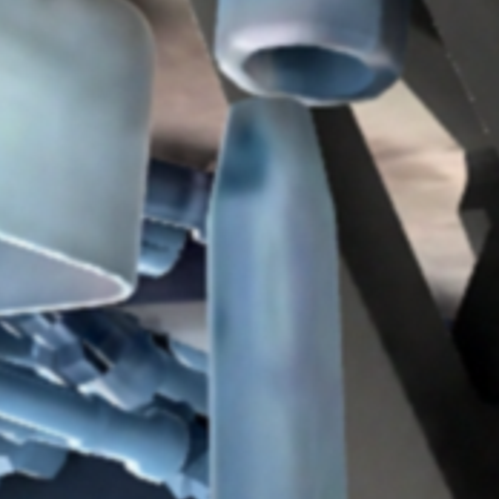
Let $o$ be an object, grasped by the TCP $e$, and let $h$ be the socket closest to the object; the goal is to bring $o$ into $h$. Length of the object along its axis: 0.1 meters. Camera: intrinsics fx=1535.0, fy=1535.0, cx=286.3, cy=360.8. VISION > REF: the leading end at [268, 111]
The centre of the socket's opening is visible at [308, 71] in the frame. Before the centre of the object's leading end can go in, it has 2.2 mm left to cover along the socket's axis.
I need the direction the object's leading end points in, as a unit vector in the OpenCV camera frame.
[-0.03, -0.98, 0.21]
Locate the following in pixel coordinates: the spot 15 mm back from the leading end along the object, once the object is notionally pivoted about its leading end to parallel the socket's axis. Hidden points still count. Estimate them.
[251, 288]
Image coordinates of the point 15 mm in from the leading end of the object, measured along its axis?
[273, 289]
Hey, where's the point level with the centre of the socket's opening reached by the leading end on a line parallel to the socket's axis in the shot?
[270, 86]
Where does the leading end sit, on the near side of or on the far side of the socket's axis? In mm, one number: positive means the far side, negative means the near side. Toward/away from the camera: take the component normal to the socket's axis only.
3.9
